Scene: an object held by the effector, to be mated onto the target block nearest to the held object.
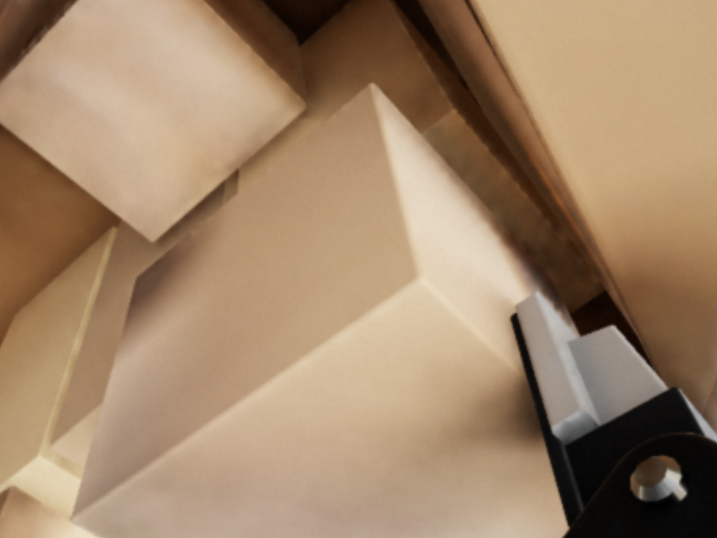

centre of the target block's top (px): (422, 288)
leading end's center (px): (346, 277)
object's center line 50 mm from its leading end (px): (371, 488)
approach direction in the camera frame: [-0.07, -0.52, 0.85]
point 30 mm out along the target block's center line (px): (455, 389)
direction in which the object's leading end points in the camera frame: [-0.04, -0.56, 0.83]
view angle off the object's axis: 37.4°
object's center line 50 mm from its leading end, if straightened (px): (382, 477)
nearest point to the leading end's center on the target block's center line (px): (424, 294)
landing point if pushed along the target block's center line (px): (345, 272)
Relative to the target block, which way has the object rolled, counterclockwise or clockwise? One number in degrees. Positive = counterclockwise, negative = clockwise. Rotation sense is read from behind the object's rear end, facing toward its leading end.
+0.9
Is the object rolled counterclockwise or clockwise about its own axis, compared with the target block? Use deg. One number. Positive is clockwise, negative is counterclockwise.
-0.9
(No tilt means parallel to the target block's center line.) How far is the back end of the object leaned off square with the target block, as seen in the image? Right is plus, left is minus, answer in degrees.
-2.4°
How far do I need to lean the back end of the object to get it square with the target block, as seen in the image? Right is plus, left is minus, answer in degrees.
2.4°
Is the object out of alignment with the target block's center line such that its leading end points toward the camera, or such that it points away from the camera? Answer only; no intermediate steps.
toward
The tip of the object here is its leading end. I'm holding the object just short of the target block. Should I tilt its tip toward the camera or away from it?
Away from the camera.
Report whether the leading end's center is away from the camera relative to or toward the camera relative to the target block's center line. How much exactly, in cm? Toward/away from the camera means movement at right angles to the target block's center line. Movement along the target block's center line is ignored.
toward, 0.88 cm
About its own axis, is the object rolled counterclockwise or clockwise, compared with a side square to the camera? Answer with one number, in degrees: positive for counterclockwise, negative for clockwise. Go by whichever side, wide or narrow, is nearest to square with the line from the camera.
+35.2
